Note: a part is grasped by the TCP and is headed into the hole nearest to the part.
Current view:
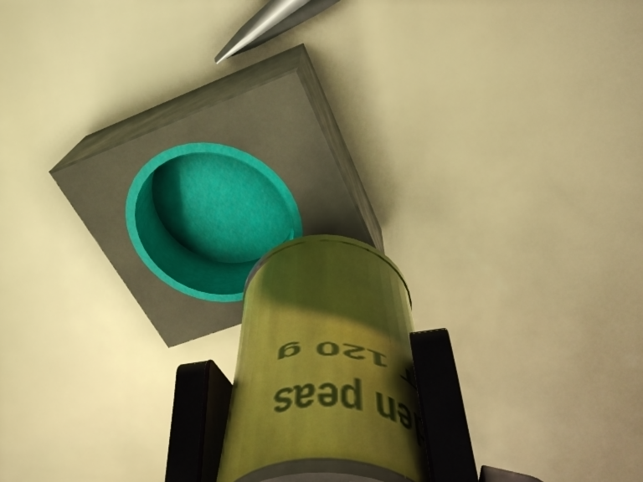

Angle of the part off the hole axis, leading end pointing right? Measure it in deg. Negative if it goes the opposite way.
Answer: -1
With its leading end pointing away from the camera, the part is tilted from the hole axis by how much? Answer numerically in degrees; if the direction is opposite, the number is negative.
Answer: -5
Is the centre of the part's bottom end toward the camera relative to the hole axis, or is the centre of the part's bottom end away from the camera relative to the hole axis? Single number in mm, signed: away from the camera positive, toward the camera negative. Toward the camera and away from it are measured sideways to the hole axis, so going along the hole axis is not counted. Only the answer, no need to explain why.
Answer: 5.0
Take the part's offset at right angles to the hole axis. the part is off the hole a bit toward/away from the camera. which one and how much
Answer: away, 5.0 mm
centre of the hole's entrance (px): (215, 227)
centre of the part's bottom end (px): (327, 305)
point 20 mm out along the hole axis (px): (201, 266)
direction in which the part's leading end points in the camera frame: [0.02, -0.57, 0.82]
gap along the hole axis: 20.0 mm
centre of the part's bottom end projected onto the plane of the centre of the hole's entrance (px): (327, 263)
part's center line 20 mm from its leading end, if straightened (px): (325, 356)
